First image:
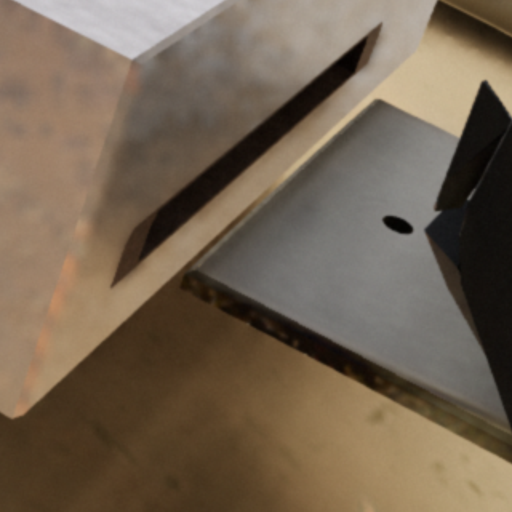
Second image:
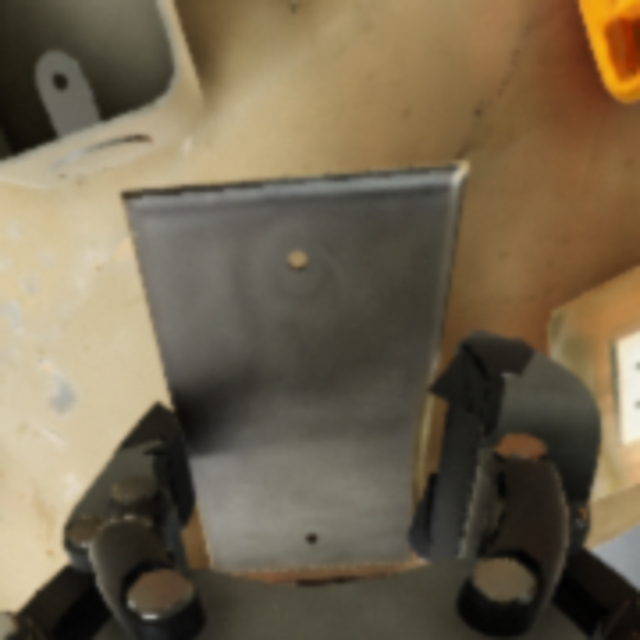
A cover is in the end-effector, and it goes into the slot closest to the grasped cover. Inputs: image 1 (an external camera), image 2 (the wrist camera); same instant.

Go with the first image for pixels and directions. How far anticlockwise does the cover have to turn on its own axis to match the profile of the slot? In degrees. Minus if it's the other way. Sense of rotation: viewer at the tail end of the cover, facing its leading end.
1
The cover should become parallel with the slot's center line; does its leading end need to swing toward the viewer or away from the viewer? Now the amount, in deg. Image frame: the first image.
0 degrees
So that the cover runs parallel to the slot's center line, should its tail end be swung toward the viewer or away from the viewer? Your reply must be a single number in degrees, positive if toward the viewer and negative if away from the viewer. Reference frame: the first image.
0
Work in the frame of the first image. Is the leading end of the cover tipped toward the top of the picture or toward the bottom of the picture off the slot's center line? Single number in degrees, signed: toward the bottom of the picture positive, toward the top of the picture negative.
0
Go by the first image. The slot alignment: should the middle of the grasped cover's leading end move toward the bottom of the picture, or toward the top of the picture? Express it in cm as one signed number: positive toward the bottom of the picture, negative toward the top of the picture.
-0.38
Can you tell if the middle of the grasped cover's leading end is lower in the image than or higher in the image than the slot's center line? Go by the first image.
lower
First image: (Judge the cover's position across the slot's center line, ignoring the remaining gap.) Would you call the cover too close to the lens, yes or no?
No
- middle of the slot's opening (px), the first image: x=269, y=133
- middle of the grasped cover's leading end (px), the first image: x=289, y=178
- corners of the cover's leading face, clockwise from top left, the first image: x=184, y=266, x=376, y=94, x=370, y=110, x=177, y=285
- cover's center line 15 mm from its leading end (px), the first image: x=397, y=233
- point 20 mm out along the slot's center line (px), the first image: x=416, y=207
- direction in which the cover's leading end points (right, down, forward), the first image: [-0.87, -0.44, 0.23]
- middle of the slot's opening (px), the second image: x=321, y=586
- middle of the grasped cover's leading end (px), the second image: x=312, y=567
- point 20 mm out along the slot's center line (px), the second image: x=320, y=544
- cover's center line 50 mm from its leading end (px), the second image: x=307, y=441
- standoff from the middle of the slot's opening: 0.38 cm
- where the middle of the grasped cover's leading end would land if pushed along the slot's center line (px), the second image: x=312, y=574
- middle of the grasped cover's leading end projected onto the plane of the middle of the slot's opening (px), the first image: x=262, y=164
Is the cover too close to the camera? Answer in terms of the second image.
No.
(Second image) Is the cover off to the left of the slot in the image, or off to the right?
It's off to the left.
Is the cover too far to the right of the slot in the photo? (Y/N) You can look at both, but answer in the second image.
N
